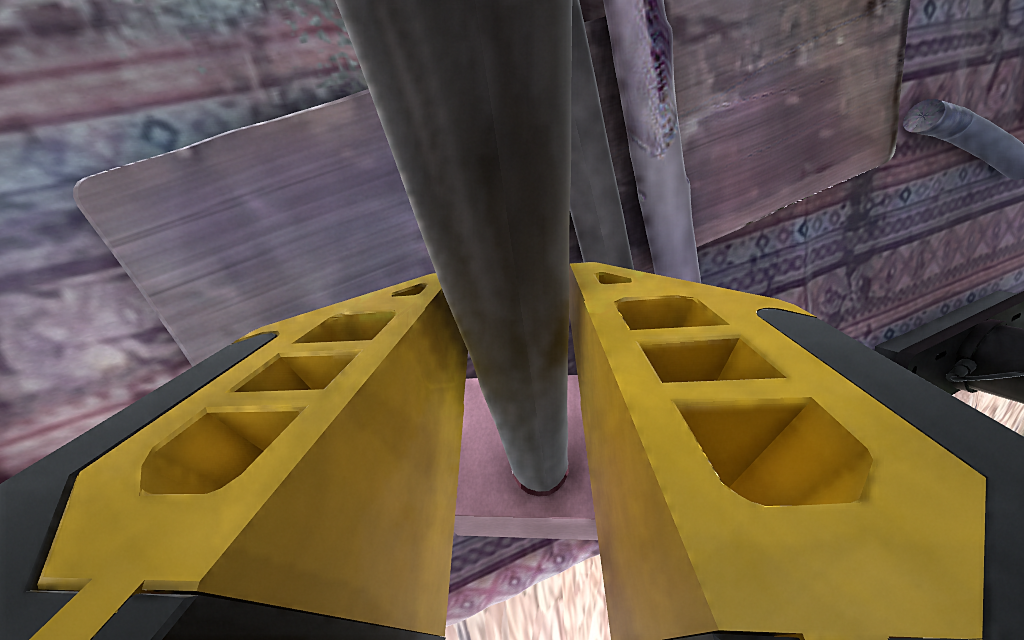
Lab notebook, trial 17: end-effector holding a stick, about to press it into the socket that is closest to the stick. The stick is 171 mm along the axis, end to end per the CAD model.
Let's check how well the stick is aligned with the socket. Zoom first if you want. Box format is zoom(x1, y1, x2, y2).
zoom(400, 340, 640, 580)
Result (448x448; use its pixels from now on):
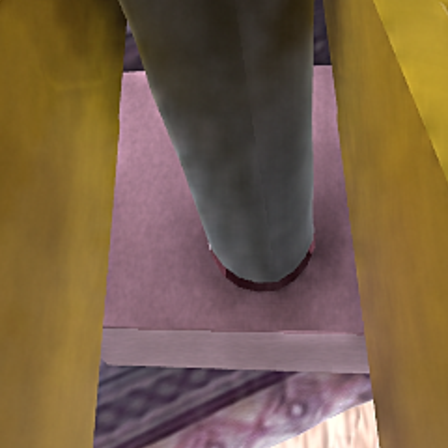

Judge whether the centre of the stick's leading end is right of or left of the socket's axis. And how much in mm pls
0.2 mm right

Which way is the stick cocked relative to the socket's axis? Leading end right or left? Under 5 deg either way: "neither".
neither

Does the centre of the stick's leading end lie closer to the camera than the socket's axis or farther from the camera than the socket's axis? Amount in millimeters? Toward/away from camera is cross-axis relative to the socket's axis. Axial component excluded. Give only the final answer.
1.8 mm closer

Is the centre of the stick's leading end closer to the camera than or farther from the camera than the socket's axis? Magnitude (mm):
1.8 mm closer

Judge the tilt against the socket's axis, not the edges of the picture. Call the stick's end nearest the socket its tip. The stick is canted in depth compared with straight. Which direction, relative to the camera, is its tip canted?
Away from the camera

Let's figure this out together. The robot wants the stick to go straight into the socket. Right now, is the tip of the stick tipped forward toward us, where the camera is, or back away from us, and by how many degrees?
Back away from us, 3 degrees.
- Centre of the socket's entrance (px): x=260, y=234
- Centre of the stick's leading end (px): x=260, y=226
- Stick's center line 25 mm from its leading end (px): x=252, y=181
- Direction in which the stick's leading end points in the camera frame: [0.12, 0.63, 0.77]
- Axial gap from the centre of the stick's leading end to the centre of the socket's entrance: 9.3 mm
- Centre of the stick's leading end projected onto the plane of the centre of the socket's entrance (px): x=263, y=242
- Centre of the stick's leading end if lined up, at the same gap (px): x=256, y=218
